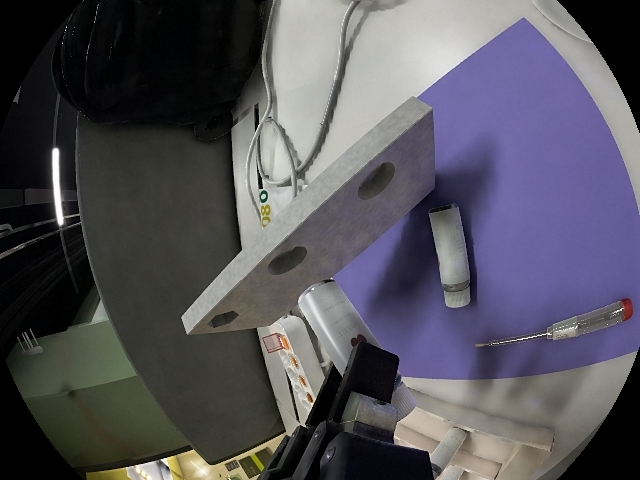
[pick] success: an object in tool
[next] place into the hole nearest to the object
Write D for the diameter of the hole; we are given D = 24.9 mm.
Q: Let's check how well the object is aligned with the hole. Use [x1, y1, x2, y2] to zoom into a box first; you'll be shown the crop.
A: [210, 190, 400, 380]
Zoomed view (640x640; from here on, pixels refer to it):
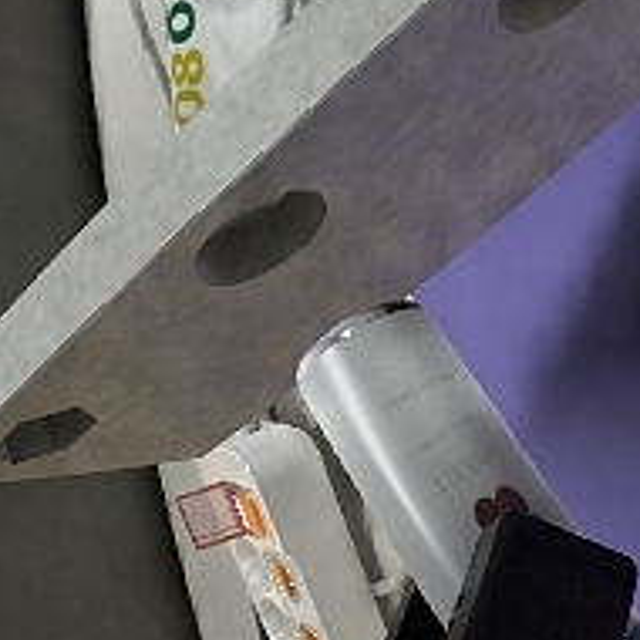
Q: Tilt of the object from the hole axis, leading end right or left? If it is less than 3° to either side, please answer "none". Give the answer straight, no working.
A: none
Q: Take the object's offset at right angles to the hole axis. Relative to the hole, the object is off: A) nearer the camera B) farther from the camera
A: B
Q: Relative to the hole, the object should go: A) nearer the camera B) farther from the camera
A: A
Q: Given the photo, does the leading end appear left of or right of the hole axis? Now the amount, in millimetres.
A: 4.6 mm right
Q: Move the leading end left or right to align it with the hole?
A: left
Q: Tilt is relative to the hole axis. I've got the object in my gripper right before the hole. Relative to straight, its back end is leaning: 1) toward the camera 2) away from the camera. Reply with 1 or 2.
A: 1
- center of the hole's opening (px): (261, 240)
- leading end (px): (357, 341)
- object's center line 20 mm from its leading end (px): (423, 444)
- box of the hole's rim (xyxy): [192, 189, 326, 286]
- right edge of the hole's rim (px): (326, 201)
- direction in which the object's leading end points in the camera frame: [-0.50, -0.70, 0.51]
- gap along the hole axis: 21.7 mm
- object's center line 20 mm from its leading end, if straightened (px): (426, 445)
